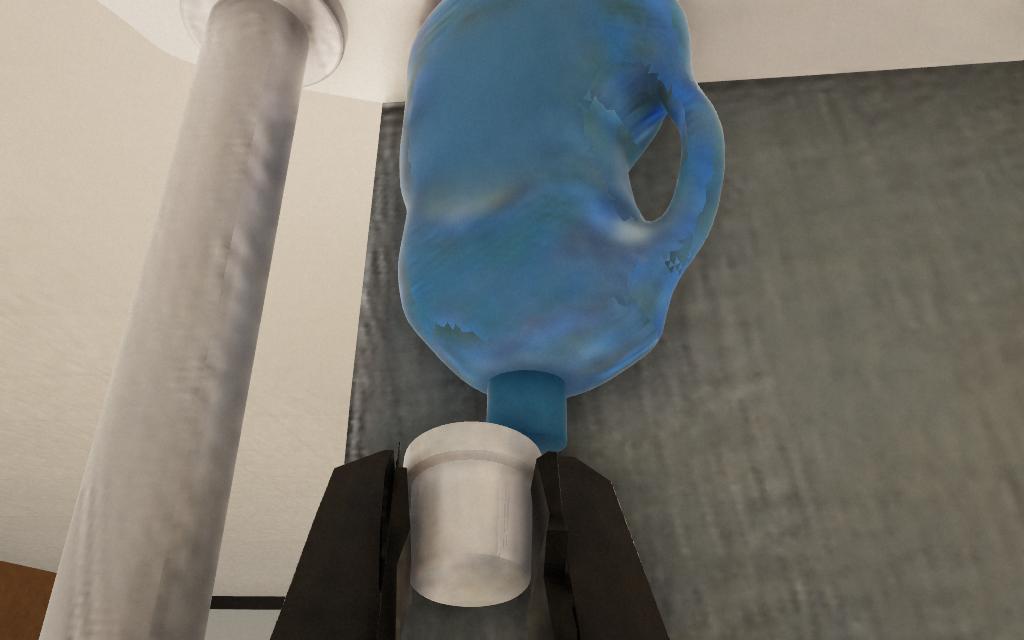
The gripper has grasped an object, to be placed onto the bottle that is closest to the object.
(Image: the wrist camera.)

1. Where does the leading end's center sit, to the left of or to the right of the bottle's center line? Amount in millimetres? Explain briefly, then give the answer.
Leading end at (473, 460), bottle at (526, 445)
Gap along the axis ≈ 3.7 mm
Pushed straight on, it lands at (474, 441)
Its miss has a component of 51.9 px left
Scale that way ≈ 5.3 px/mm
Offset = 51.9 / 5.3 = 9.8 mm
Final answer: 9.8 mm left
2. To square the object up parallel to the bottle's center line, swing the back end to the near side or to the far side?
Far side
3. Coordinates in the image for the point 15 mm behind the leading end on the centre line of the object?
(471, 535)
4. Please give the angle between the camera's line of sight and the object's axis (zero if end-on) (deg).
57
